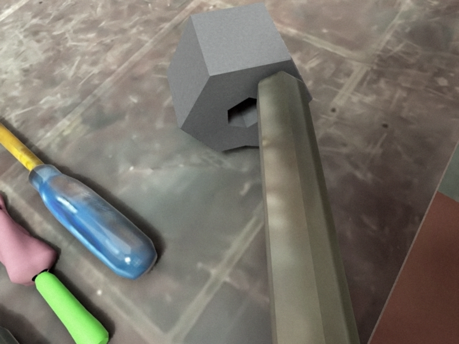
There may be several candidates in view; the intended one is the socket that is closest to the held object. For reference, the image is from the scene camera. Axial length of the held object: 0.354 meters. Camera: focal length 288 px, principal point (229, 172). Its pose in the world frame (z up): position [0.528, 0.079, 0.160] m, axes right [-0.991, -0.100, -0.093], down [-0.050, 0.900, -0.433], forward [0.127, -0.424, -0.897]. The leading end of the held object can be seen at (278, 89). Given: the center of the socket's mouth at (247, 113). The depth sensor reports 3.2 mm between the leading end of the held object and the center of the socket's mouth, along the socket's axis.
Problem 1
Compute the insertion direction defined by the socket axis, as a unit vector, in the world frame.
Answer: [0.35, -0.94, 0.00]
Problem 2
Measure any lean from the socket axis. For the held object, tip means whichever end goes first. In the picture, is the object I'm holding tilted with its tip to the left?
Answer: No
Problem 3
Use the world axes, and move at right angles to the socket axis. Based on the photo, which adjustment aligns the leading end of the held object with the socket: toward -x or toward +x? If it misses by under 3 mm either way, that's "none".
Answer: +x
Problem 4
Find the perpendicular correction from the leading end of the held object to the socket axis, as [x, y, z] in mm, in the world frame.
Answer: [12.9, 4.9, -15.3]
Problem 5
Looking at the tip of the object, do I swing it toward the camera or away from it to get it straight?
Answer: Toward
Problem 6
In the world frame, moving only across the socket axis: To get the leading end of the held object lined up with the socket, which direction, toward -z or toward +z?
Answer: -z
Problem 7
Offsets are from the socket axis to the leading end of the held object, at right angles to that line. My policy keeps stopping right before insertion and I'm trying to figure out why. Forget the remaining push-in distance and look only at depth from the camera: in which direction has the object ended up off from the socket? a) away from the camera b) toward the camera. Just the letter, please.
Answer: b
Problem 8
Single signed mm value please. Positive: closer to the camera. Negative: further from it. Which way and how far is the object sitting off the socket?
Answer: 11.4
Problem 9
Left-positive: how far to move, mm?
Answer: 17.1 mm
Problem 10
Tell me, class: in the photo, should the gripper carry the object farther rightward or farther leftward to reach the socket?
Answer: It should carry it farther leftward.
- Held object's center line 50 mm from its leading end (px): (292, 186)
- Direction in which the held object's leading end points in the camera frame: [0.01, -0.82, 0.57]
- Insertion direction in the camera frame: [-0.26, -0.86, 0.44]
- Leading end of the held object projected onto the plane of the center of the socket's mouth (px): (276, 84)
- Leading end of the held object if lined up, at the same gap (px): (249, 118)
